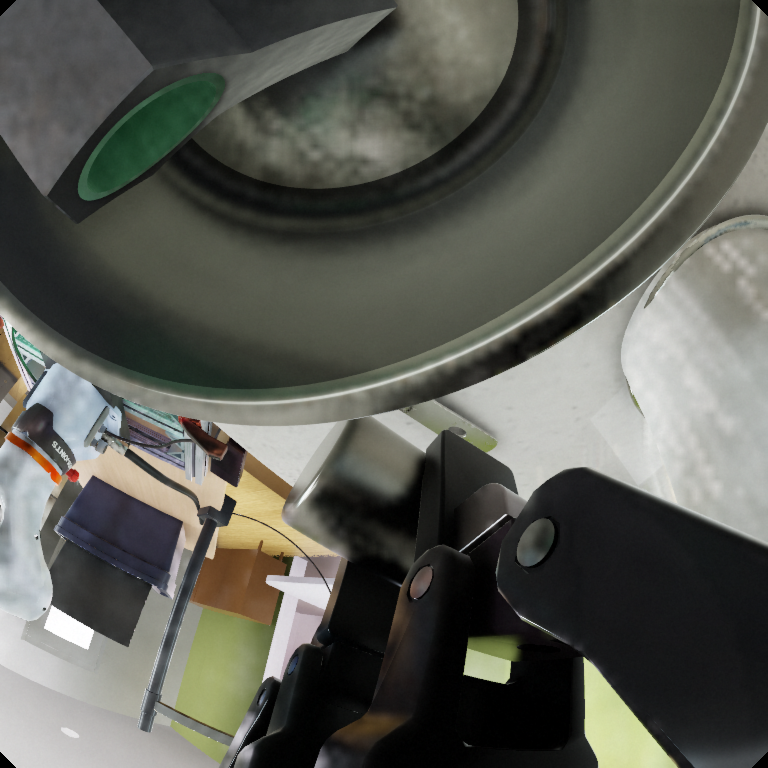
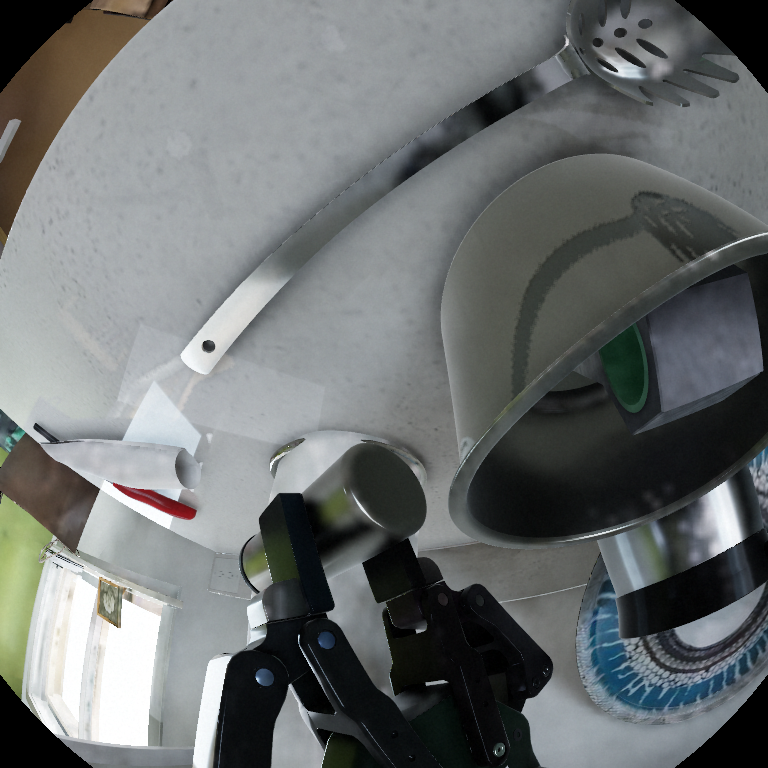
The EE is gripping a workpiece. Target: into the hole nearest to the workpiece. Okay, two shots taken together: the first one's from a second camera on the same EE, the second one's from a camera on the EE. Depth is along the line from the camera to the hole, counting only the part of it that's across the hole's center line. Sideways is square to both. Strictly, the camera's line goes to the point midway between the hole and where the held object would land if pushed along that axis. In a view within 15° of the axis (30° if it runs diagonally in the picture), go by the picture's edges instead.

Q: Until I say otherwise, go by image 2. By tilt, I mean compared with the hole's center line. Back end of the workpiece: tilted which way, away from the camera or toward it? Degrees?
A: Away from the camera, 16°
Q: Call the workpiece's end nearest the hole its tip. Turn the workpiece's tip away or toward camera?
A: away
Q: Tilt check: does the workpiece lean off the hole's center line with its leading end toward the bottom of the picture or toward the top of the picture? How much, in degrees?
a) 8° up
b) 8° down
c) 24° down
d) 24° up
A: d
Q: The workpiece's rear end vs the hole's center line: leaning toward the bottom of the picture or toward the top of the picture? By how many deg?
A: Down, 24°
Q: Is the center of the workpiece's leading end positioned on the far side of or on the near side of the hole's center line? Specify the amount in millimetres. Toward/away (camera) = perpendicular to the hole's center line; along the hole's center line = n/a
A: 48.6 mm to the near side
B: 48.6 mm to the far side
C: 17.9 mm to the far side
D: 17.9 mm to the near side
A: D
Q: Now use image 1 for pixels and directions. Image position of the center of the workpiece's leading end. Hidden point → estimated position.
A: (315, 460)
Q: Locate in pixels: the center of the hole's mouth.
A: (151, 137)
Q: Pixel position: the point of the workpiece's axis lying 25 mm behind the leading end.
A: (403, 516)
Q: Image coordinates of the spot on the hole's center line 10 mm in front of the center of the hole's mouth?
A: (175, 167)
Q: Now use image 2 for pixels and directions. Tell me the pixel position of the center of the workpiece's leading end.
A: (390, 485)
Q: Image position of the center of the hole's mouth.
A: (618, 351)
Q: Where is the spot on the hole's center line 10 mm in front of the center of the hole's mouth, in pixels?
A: (592, 359)
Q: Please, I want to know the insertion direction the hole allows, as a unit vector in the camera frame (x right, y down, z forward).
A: [0.91, -0.26, -0.31]
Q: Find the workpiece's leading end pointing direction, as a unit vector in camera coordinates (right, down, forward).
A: [0.63, -0.65, -0.43]
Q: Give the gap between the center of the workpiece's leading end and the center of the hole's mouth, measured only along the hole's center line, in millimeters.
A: 78.5 mm
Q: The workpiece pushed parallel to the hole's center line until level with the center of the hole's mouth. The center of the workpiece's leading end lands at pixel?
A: (658, 415)
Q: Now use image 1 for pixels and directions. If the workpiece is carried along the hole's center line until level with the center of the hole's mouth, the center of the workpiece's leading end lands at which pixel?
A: (52, 186)
